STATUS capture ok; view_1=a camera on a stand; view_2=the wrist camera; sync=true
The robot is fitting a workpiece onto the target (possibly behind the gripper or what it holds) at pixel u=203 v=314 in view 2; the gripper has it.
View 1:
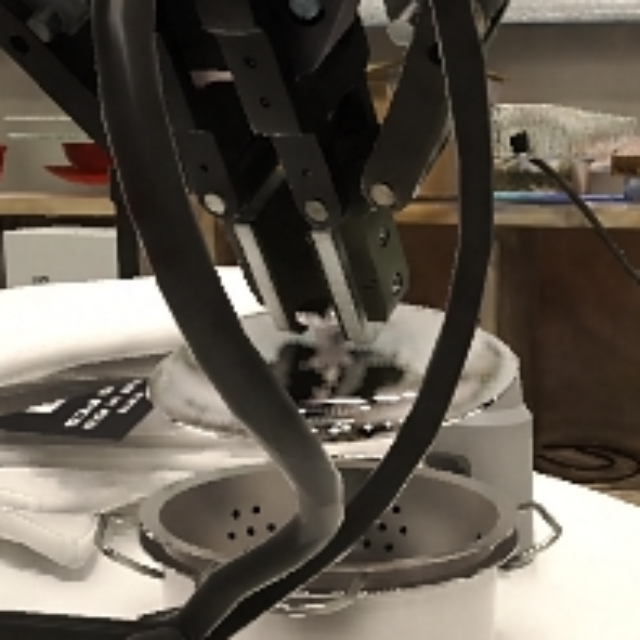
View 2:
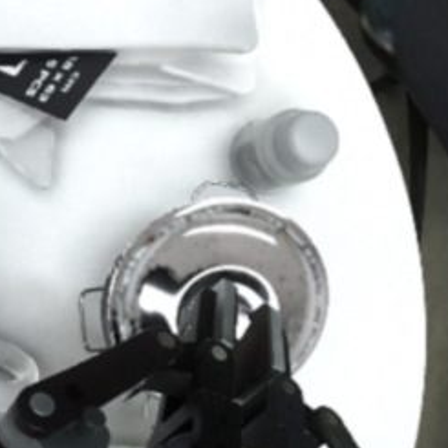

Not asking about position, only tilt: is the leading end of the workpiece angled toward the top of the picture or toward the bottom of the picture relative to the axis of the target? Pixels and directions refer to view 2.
up

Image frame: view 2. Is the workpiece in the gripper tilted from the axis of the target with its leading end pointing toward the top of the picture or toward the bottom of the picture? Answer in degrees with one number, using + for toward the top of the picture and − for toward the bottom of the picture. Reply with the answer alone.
10

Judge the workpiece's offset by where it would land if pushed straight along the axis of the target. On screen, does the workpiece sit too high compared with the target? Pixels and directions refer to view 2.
Yes

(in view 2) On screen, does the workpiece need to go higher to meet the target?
No

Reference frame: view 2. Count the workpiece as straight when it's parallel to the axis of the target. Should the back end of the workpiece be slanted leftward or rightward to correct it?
It should be slanted rightward.

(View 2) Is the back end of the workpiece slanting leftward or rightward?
It slants leftward.
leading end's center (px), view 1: (333, 372)
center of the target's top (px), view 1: (330, 506)
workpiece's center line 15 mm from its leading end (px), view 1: (329, 317)
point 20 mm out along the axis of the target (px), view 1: (330, 432)
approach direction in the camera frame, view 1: [-0.02, 0.96, 0.27]
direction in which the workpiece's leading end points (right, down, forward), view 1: [0.04, 0.90, 0.44]
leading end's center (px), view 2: (222, 309)
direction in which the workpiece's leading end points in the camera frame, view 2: [-0.23, -0.01, 0.97]
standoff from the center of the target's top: 34.4 mm
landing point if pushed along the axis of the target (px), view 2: (204, 297)
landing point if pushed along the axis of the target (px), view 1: (332, 497)

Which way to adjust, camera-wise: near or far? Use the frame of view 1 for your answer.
Near.

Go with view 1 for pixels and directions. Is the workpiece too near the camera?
No
